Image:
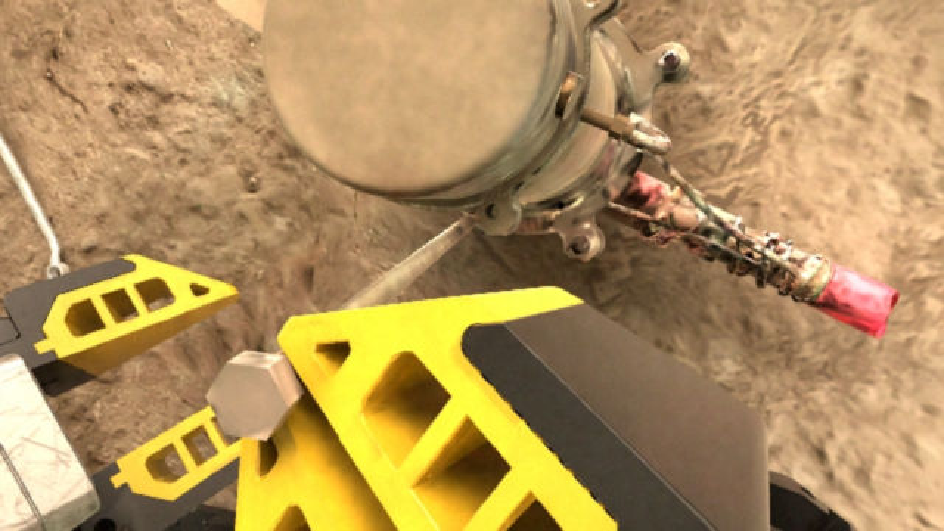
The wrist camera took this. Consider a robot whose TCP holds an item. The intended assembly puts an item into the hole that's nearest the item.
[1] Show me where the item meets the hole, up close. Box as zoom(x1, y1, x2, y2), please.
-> zoom(390, 180, 540, 330)
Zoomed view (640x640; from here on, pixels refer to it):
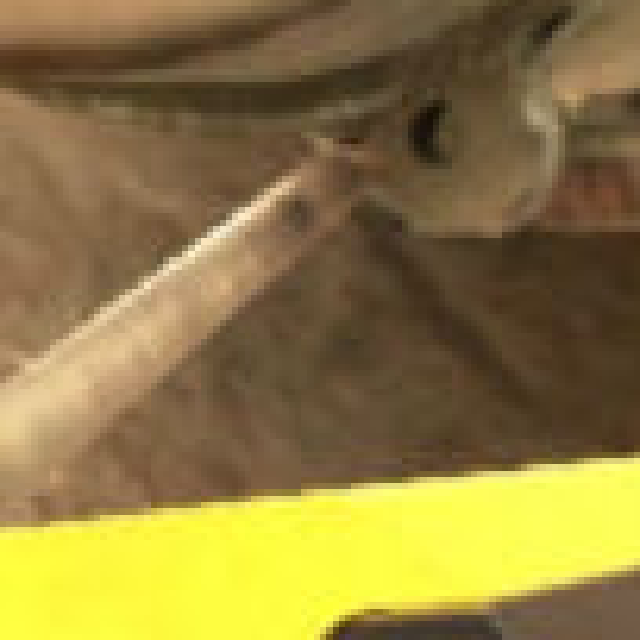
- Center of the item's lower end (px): [354, 166]
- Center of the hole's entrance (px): [440, 136]
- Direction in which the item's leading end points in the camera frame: [0.15, -0.19, 0.97]
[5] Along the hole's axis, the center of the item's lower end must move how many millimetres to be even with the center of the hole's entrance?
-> Hard to tell from nearly end-on: about 0 to 13 mm. A side view would help.
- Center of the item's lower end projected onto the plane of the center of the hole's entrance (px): [366, 164]
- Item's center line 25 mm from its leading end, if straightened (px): [270, 176]
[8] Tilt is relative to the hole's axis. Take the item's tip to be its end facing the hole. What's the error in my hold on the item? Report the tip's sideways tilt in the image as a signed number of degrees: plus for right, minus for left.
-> -7°
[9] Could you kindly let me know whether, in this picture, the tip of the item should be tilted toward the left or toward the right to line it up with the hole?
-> The tip should be tilted toward the right.
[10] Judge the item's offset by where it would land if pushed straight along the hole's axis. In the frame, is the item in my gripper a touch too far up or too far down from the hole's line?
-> down
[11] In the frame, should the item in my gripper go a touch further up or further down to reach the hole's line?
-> up
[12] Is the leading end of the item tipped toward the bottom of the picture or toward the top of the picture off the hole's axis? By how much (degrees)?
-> 5 degrees up
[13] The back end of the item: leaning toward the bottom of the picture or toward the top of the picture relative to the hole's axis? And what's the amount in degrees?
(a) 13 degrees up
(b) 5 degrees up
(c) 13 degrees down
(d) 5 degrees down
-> d
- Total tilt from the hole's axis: 9 degrees
